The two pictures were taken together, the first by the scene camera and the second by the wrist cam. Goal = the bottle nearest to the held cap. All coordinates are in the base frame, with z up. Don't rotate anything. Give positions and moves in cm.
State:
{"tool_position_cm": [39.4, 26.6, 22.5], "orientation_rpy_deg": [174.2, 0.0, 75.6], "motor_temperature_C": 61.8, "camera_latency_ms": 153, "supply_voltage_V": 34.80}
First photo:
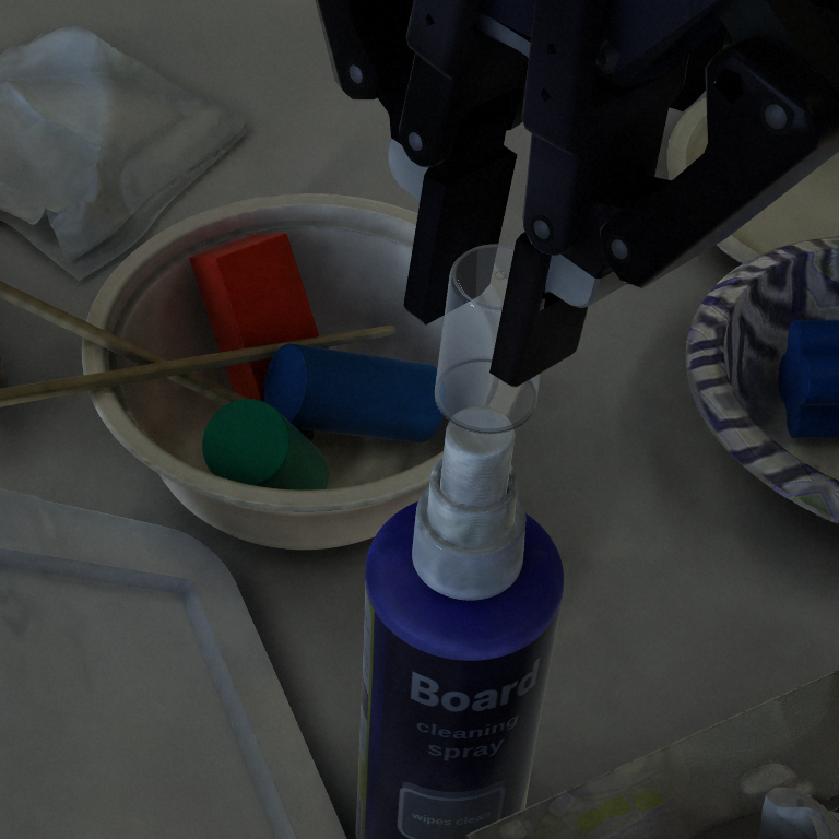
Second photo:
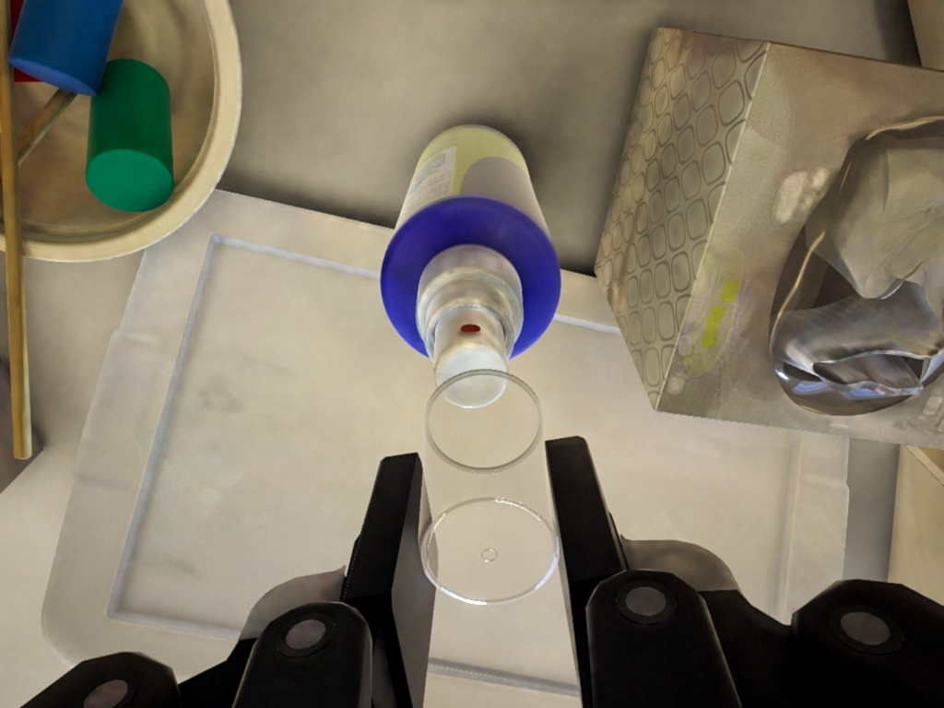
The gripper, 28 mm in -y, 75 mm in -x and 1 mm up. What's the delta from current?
[-7.5, -2.8, 0.1]
